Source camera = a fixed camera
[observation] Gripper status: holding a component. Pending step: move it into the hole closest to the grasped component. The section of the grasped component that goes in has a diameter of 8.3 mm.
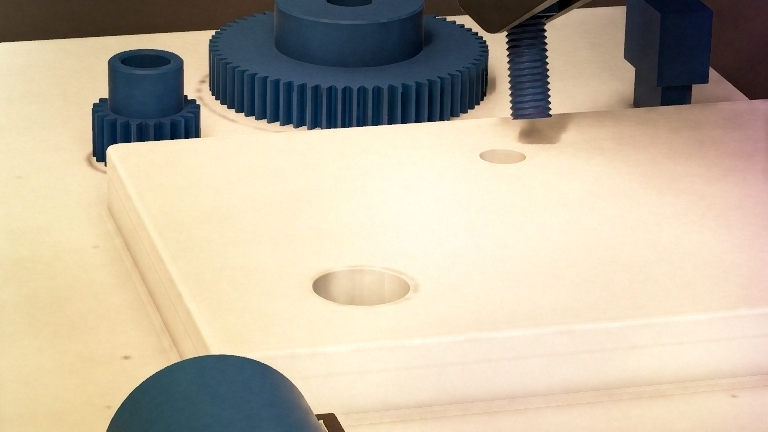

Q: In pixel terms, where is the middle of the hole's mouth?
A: (502,155)
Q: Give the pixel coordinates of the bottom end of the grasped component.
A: (531,118)
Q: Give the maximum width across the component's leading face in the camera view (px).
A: 42
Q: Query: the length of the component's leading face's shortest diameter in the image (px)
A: 1
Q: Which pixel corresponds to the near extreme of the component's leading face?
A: (530,119)
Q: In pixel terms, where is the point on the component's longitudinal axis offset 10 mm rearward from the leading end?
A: (528,67)
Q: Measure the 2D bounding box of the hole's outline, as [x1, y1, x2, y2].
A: [479, 147, 525, 163]
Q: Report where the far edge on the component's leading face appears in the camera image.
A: (531,117)
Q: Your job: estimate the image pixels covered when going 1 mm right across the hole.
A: 5.1
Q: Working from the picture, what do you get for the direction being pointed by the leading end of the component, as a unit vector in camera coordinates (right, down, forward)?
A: [0.06, 1.00, 0.06]
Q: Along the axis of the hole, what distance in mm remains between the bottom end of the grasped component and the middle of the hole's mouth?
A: 6 mm
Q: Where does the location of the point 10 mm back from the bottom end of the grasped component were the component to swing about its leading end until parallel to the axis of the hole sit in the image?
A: (533,70)
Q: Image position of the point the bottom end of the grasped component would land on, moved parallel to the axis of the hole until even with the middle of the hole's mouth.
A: (530,146)
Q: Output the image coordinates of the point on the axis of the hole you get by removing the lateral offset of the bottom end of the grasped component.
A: (503,127)
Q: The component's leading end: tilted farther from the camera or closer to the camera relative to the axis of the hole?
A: Closer
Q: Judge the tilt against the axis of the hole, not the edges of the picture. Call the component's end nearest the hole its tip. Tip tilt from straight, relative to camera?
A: 17° toward the camera.
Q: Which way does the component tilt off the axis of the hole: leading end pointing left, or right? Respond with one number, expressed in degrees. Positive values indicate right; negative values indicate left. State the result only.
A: +6
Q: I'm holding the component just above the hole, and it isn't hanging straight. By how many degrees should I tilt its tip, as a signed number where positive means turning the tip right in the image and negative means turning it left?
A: -6°
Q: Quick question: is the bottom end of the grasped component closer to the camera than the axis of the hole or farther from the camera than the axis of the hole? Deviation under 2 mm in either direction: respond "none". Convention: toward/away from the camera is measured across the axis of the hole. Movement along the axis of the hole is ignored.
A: Farther
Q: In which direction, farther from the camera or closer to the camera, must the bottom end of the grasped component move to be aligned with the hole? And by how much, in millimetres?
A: 6 mm closer
